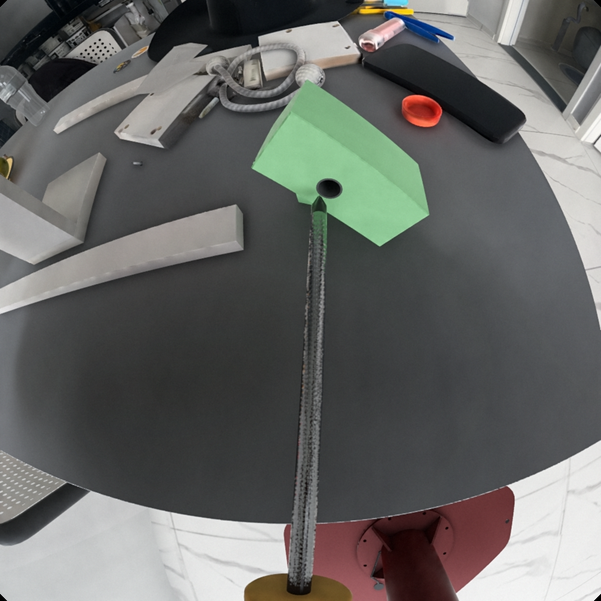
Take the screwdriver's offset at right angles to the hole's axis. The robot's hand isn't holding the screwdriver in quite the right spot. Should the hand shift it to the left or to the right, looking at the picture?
It should shift it to the right.
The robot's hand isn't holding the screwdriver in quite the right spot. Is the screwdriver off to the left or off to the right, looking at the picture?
It's off to the left.
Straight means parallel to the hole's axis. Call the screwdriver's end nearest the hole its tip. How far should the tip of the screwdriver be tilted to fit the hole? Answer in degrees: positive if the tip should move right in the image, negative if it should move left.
+5°
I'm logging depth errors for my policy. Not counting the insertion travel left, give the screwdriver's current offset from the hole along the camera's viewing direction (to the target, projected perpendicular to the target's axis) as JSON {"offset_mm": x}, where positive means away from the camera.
{"offset_mm": 2.8}
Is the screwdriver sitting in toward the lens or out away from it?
out
